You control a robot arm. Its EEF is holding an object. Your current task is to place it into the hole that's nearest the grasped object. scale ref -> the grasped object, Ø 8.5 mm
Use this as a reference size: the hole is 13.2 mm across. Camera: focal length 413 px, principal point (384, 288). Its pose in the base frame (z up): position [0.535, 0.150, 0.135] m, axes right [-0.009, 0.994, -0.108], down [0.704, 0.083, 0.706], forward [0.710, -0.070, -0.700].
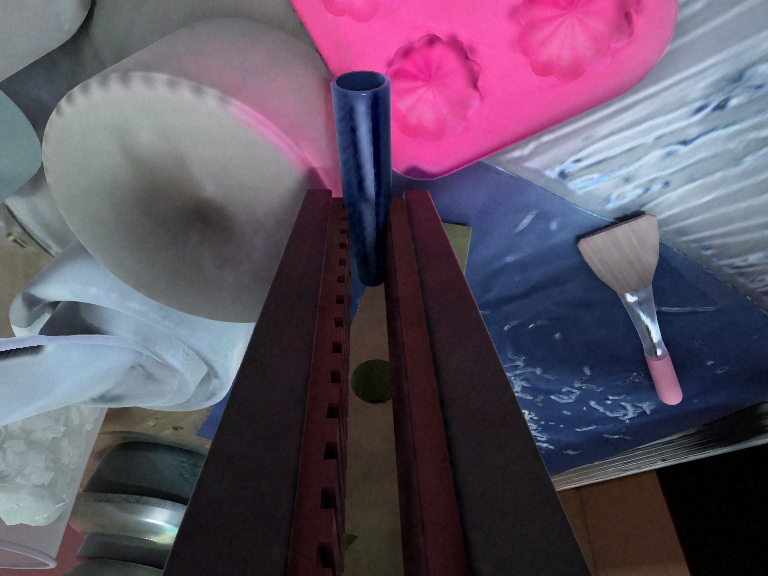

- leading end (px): (372, 279)
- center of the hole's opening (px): (376, 380)
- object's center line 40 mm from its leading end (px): (360, 81)
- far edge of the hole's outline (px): (375, 359)
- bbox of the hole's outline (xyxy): [350, 359, 401, 403]
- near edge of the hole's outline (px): (376, 403)
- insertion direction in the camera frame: [0.00, 0.70, 0.71]
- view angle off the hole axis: 32°
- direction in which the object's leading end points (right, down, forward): [0.02, 0.68, 0.73]
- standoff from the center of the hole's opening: 32 mm
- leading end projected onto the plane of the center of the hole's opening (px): (374, 366)
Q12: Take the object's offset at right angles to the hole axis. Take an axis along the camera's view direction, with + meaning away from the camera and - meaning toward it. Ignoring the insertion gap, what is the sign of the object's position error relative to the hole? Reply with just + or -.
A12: +
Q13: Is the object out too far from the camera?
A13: Yes
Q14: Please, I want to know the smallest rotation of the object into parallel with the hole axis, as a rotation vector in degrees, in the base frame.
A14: [0, -2, -1]
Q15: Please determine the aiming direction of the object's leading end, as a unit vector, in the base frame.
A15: [1.00, 0.03, -0.03]
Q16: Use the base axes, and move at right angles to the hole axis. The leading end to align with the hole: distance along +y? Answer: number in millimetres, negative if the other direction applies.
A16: 1
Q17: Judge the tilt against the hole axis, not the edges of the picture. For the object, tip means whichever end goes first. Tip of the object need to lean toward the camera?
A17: Yes
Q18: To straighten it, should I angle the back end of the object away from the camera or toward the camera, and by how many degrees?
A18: Away from the camera, 2 degrees
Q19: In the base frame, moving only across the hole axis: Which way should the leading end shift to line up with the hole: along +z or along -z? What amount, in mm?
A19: +z, 4 mm
